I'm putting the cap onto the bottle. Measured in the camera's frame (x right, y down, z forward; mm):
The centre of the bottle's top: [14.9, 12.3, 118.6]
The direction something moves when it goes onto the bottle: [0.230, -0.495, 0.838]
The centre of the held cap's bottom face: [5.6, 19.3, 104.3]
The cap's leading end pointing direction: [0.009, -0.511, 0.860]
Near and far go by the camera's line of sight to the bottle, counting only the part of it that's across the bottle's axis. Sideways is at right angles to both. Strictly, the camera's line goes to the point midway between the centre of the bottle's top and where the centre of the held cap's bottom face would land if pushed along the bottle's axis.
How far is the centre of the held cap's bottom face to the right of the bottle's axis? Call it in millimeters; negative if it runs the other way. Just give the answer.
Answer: -5.6

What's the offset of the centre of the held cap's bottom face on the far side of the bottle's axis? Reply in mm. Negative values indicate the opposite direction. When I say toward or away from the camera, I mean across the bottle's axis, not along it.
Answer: -0.5

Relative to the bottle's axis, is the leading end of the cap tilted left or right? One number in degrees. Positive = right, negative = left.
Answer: -13
